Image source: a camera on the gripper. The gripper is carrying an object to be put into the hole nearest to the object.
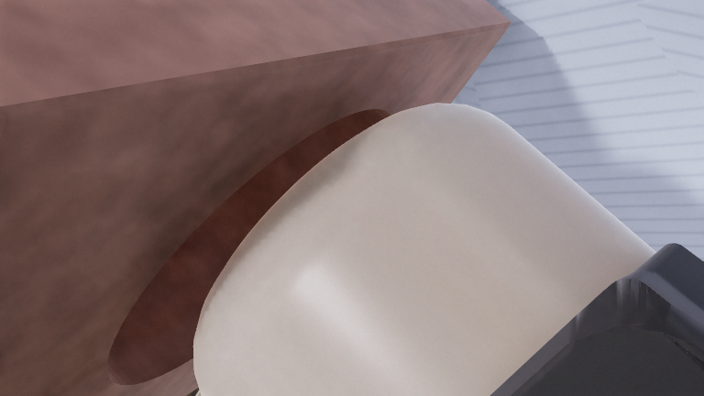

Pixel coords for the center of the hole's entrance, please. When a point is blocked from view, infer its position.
(263, 251)
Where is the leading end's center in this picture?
(314, 218)
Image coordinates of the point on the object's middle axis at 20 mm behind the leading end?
(386, 292)
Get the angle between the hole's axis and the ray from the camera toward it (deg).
75
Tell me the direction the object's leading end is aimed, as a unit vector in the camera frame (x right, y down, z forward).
[-0.69, -0.68, 0.25]
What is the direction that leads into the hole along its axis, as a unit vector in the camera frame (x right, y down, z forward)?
[-0.70, -0.68, 0.23]
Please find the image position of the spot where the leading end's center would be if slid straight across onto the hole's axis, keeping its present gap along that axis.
(288, 277)
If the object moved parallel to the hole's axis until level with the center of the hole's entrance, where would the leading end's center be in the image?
(285, 190)
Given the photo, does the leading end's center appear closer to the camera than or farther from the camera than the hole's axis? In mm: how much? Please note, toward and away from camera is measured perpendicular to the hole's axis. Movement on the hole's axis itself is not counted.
21.1 mm closer
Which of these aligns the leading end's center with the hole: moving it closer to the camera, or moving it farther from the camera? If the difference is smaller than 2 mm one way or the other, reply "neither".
farther
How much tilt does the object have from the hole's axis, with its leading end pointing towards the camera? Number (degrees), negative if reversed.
-1
